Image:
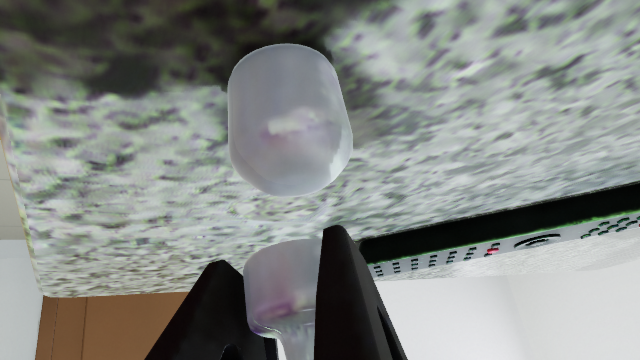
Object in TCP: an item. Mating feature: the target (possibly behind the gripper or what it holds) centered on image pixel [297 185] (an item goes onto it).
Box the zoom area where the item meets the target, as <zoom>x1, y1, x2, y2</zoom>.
<zoom>140, 60, 440, 360</zoom>
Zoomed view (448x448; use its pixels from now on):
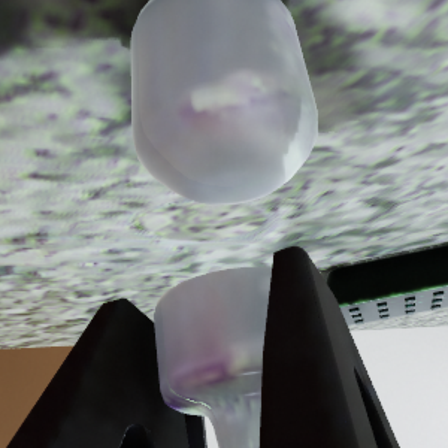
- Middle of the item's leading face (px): (235,298)

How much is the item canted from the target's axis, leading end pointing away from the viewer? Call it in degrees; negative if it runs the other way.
+8

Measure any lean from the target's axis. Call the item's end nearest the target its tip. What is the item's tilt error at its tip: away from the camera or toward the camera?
The tip is off by 8° away from the camera.
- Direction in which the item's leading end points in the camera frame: [-0.15, -0.83, 0.54]
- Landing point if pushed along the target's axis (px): (221,189)
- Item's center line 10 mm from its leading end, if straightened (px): (244,371)
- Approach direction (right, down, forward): [-0.15, -0.90, 0.41]
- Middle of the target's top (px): (234,187)
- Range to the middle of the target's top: 9.3 cm
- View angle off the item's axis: 68°
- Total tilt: 8°
